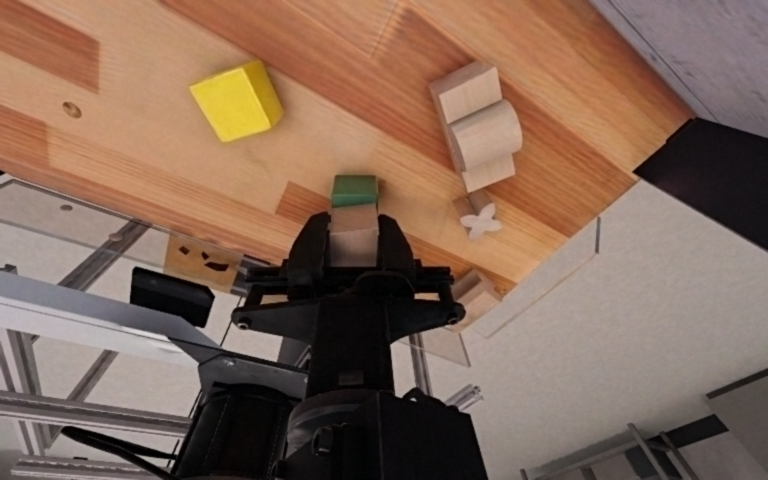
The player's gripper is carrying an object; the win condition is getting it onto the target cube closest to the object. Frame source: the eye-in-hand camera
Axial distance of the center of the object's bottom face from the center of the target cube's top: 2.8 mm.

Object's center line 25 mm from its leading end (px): (354, 248)
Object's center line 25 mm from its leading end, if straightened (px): (354, 249)
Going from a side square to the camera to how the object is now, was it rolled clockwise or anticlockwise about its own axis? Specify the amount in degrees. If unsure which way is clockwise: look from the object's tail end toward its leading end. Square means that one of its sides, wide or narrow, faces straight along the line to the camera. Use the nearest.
Anticlockwise, 9°
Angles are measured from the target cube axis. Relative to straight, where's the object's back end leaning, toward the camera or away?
It's leaning toward the camera.
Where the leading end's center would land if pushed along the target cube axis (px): (355, 222)
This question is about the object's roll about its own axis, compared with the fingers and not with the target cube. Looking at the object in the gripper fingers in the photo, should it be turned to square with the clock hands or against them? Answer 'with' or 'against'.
with
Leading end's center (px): (355, 225)
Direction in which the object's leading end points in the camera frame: [-0.08, -0.57, 0.82]
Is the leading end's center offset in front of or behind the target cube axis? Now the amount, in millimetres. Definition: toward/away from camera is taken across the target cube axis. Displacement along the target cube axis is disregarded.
Behind, 6.2 mm
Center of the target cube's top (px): (355, 214)
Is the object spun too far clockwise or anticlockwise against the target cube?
anticlockwise
